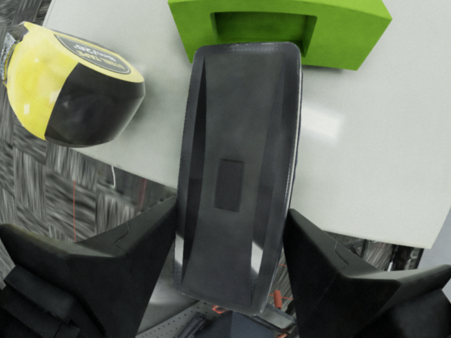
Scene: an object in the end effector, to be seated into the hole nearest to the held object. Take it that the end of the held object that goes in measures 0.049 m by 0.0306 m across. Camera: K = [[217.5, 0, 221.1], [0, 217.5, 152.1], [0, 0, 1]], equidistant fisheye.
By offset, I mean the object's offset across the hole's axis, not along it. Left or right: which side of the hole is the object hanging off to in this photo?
left
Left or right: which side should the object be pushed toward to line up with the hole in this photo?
right
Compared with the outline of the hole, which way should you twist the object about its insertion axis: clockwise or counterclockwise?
Twist it clockwise.
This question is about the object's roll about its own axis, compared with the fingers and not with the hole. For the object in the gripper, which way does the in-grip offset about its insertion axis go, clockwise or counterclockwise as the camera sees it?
counterclockwise
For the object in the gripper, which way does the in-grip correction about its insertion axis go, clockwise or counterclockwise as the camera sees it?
clockwise
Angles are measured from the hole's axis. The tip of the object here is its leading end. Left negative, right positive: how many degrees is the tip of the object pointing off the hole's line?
6°
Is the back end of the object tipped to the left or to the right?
left
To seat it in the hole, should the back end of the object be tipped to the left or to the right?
right
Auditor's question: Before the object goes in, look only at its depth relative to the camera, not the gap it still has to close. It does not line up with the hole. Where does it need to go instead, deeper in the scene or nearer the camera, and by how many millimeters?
Nearer the camera, 4.5 mm
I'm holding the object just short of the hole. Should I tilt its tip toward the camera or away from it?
Away from the camera.
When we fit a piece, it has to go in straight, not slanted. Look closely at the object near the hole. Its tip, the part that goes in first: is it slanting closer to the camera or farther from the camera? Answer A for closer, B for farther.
A
